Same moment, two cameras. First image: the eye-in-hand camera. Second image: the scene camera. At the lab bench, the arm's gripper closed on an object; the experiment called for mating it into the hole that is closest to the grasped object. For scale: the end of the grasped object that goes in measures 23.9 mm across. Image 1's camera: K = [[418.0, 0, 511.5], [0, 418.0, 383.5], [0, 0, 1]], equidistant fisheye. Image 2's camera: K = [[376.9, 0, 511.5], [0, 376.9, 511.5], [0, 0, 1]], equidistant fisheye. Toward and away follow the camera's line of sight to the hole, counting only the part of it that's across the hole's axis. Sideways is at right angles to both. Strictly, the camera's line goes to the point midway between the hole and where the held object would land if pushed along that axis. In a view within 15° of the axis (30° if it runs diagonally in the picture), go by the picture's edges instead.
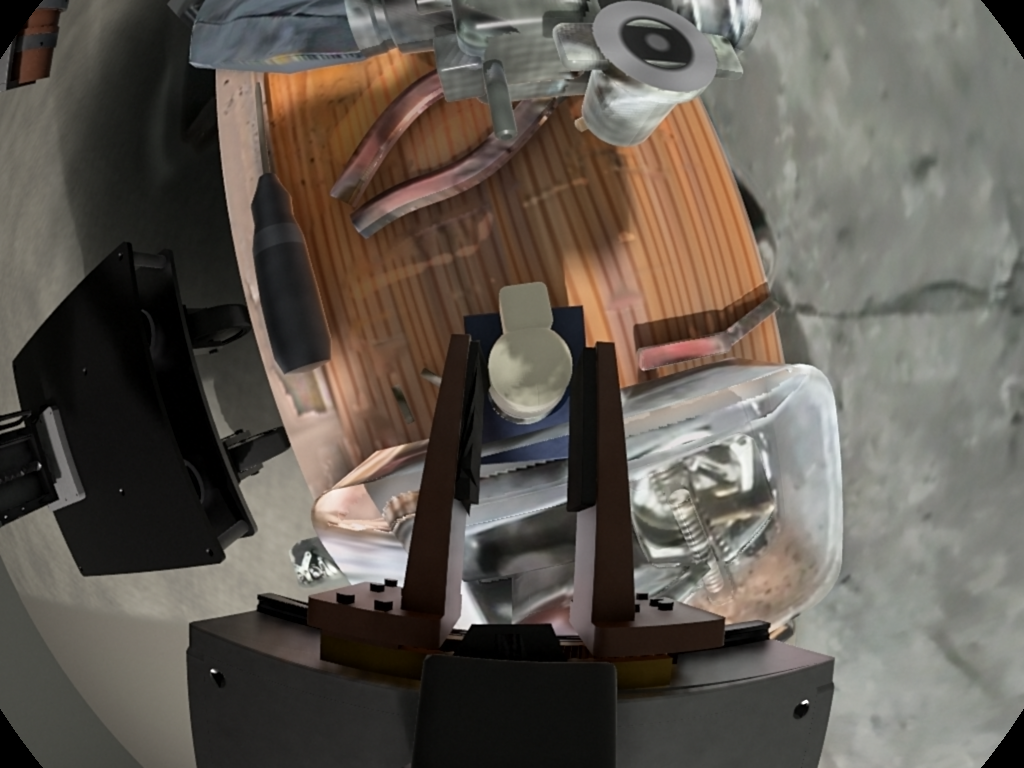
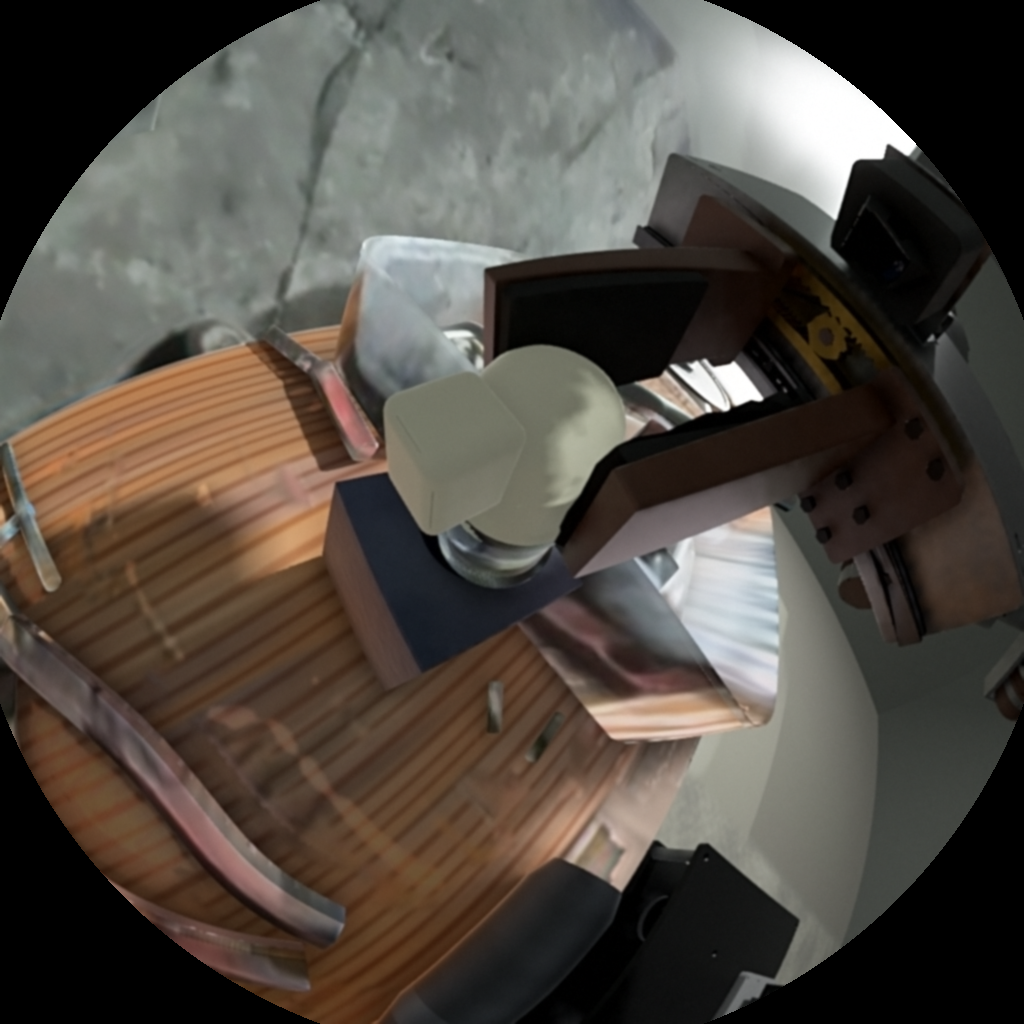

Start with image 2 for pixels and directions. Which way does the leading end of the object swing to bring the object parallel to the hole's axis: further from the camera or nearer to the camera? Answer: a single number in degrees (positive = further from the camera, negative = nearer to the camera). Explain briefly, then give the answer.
If it were straight, the object would be seen about 41° from end-on
It's seen about 27° from end-on
Its tail end leans 41 - 27 = 14° nearer to the camera, so its leading end points further from the camera
Answer: -14
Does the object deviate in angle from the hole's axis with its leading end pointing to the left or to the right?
Right
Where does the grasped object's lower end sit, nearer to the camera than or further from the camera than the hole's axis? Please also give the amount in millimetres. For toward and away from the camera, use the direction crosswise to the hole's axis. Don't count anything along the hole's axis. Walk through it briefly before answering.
Leading end at x=496, y=532, hole at x=474, y=528
Gap along the axis ≈ 4.9 mm
Pushed straight in, it lands at x=485, y=543
Its miss has a component of 3.4 px nearer to the camera
Scale that way ≈ 3.56 px/mm
Offset = 3.4 / 3.56 = 1.0 mm
Answer: Nearer, 1.0 mm
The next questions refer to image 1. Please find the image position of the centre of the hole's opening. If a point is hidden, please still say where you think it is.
x=535, y=382
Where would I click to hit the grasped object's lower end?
x=523, y=388
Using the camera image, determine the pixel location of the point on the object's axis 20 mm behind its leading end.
x=526, y=377
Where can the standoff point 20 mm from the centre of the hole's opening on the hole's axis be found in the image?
x=538, y=391
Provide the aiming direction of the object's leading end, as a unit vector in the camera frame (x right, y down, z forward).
[-0.02, 0.17, 0.99]
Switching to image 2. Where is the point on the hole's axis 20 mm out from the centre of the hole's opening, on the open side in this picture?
x=520, y=475
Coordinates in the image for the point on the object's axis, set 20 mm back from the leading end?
x=519, y=481
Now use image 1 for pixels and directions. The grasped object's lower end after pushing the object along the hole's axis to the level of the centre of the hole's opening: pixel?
x=523, y=386
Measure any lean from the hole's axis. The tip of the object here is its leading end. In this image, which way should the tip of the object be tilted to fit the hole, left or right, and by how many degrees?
Right, 2 degrees
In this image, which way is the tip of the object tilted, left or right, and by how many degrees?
Left, 2 degrees
